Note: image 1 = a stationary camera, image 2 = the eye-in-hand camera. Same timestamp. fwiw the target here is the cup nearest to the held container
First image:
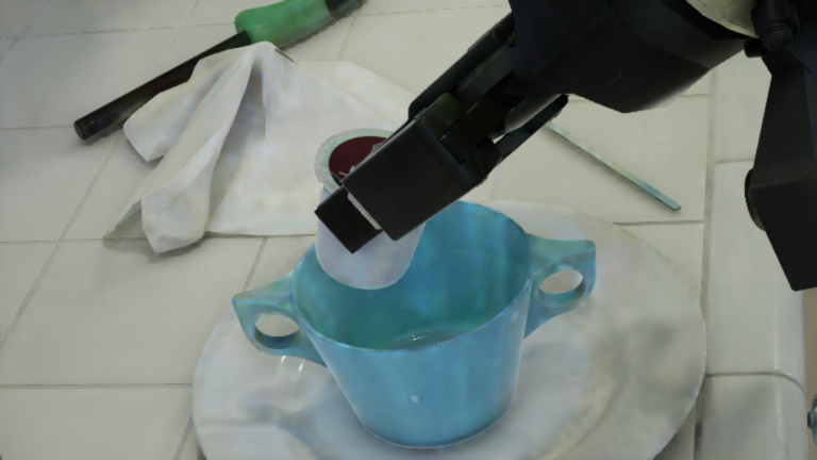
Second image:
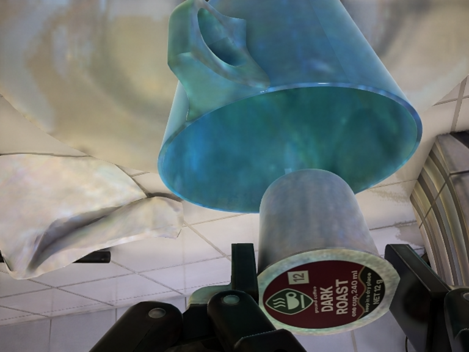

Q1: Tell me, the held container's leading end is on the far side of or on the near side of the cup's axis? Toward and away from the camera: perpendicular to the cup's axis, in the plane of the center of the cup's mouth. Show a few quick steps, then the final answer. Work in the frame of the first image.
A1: The first image: leading end at (360, 260), cup at (411, 270)
The second image: leading end at (305, 199), cup at (288, 164)
Let g be the gap along the axis, d the offset away from the first image's camera, and s the offset to the right in the first image
s ≈ -18.3 mm
In the first image it looks 8.0 mm out along the axis: 0.8 g + 0.59 d + 0.01 s = 8.0
In the second image it looks 4.6 mm across the axis (right is positive): -0.91 d - 0.42 s = 4.6
Solving: g = 7.7 mm, d = 3.4 mm
Answer: far side
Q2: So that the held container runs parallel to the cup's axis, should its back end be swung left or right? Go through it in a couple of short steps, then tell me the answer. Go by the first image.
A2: Leading end at (360, 260)
10 mm back along its center line: (365, 241)
If it were straight, that would be at (356, 239)
The difference has a component of 8.7 px right
At about 2.58 px/mm, that's 8.7 / 2.58 = 3.4 mm
Its back end leans asin(3.4 / 10) = 20° that way, so its leading end points left
Answer: left
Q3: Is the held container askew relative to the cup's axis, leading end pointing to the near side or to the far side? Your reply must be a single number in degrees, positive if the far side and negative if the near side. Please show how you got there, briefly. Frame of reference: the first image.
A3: Leading end at (360, 260)
10 mm back along its center line: (365, 241)
If it were straight, that would be at (356, 239)
The difference has a component of 2.2 px to the near side
At about 1.48 px/mm, that's 2.2 / 1.48 = 1.5 mm
Its back end leans asin(1.5 / 10) = 9° that way, so its leading end points to the far side
Answer: 9
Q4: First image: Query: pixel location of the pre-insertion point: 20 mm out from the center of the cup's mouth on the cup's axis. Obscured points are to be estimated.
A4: (402, 229)
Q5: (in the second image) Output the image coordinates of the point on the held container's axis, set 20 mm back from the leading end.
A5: (312, 237)
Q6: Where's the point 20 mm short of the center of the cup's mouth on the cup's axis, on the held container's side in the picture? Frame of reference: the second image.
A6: (296, 213)
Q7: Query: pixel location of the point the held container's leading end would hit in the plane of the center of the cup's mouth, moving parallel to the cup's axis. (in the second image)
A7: (302, 182)
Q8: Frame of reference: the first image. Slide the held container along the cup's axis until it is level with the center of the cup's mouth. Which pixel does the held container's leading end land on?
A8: (364, 275)
